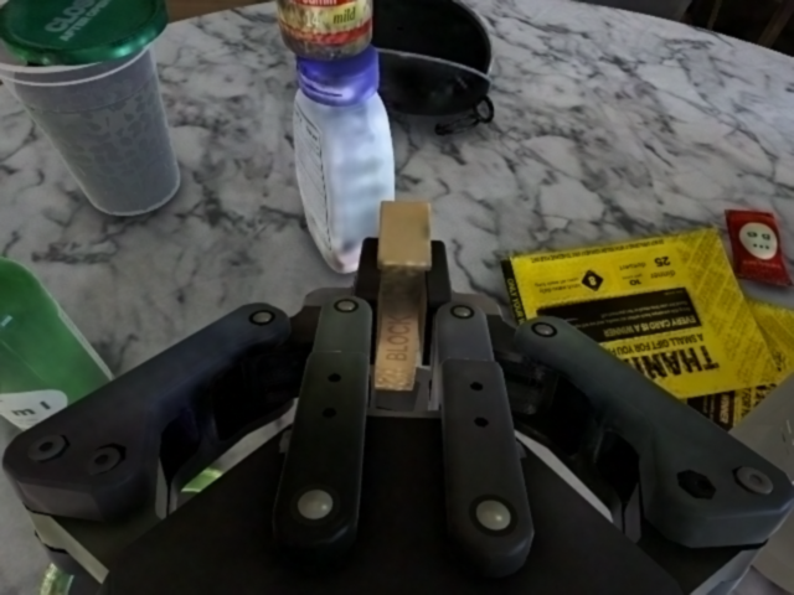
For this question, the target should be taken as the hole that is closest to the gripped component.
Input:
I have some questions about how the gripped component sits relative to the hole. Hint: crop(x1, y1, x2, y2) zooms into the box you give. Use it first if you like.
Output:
crop(140, 130, 520, 510)
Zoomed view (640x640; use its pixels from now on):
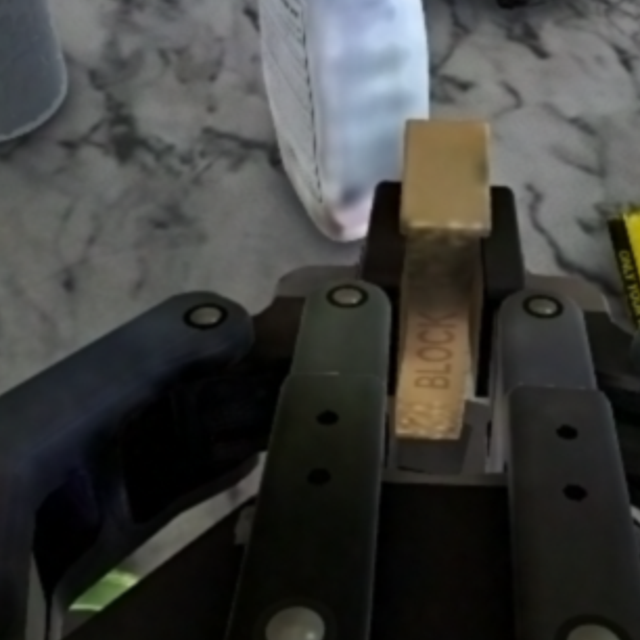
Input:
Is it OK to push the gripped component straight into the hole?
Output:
Not yet. Roll the gripped component 13° clockwise, as seen from its top. Move the gripped component 3.2 mm nearer to the camera. Then push it straight in.
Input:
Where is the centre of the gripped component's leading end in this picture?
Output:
(428, 391)
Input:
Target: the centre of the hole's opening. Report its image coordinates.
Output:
(422, 466)
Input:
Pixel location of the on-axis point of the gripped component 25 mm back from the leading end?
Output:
(433, 333)
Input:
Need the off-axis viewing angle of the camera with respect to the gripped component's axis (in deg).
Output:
29°
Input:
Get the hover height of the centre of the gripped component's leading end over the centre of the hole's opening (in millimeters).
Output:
34.0 mm
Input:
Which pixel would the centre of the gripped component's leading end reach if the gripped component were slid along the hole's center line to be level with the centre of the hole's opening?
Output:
(422, 455)
